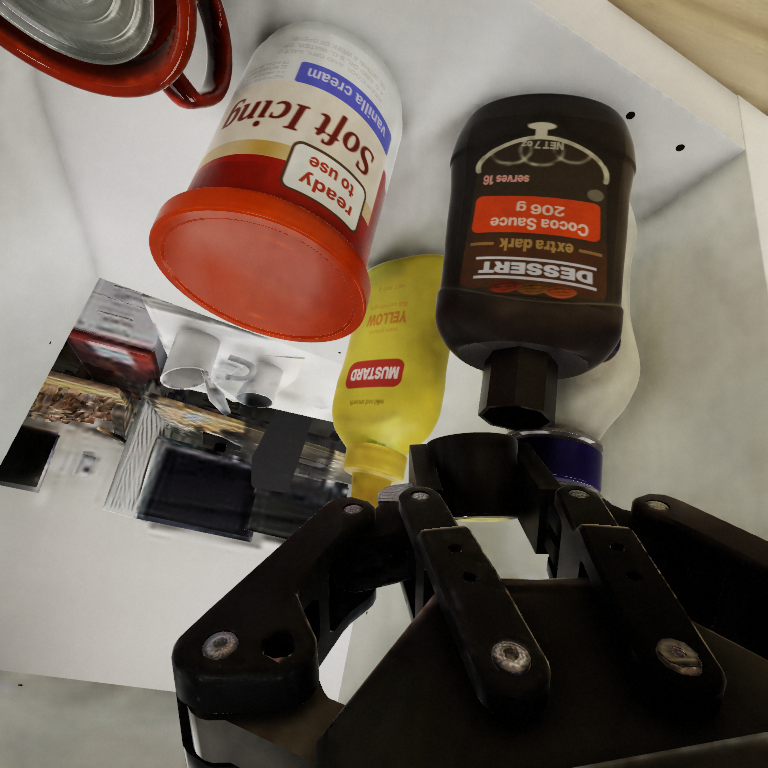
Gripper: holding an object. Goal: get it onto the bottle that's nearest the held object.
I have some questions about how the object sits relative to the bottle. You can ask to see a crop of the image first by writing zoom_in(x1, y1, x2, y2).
zoom_in(370, 300, 630, 560)
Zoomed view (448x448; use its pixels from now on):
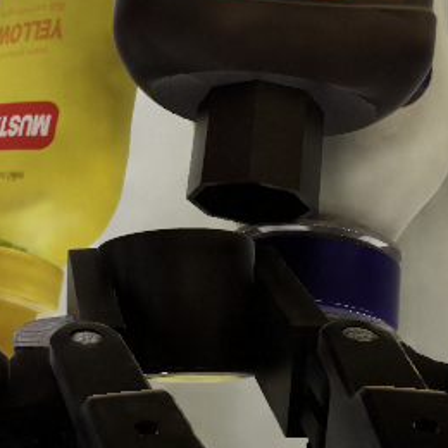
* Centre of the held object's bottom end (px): [173, 246]
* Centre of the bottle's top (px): [250, 204]
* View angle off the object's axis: 77°
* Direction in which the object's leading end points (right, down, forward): [-0.01, -0.94, 0.35]
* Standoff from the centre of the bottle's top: 11.0 mm
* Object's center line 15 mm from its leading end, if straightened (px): [164, 318]
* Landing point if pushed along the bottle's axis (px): [180, 197]

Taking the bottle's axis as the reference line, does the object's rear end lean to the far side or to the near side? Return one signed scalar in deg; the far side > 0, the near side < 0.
4

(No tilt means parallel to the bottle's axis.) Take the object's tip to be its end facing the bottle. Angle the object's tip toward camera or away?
away

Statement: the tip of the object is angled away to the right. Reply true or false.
false

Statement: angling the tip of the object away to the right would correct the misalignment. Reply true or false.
true

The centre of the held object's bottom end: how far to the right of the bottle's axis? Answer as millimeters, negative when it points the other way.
-14.4
